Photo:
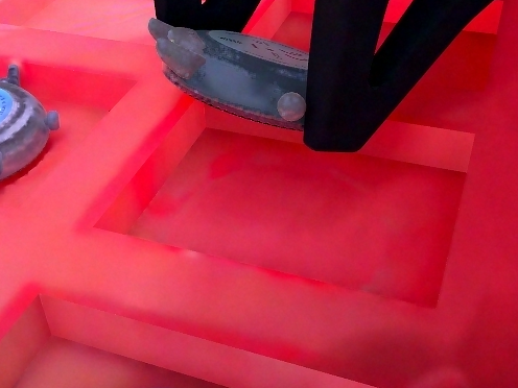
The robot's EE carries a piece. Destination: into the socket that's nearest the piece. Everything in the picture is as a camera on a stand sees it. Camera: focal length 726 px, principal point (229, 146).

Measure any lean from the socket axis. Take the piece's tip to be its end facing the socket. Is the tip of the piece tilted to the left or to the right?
The tip is tilted to the left.

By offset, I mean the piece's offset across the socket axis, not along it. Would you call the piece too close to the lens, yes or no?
No

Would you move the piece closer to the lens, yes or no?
Yes

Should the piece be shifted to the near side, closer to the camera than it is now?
Yes

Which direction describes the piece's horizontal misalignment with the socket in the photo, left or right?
Left

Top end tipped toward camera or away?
away

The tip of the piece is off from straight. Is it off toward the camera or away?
toward
